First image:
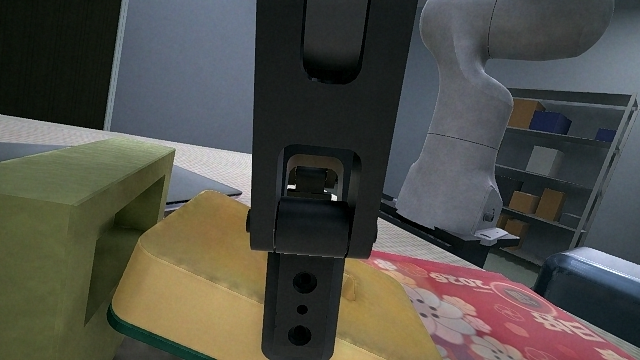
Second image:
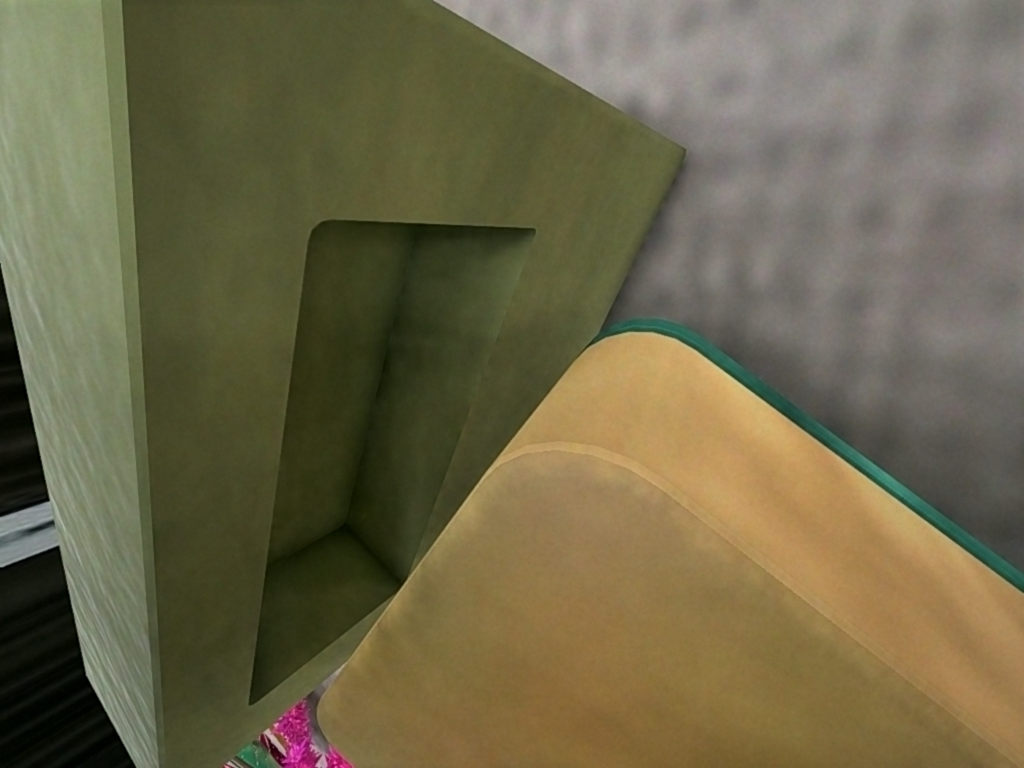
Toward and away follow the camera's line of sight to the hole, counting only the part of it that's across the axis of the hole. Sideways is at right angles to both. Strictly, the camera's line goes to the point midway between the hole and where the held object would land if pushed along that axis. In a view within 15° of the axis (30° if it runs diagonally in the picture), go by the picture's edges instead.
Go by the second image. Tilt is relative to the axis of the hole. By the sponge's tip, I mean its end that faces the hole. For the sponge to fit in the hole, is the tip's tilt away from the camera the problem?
No

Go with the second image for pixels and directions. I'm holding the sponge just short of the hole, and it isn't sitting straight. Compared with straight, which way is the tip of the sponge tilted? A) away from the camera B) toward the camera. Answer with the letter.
B

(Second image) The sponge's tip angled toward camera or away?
toward

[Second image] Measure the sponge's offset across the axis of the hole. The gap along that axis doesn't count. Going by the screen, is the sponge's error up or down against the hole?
The error is up on the screen.
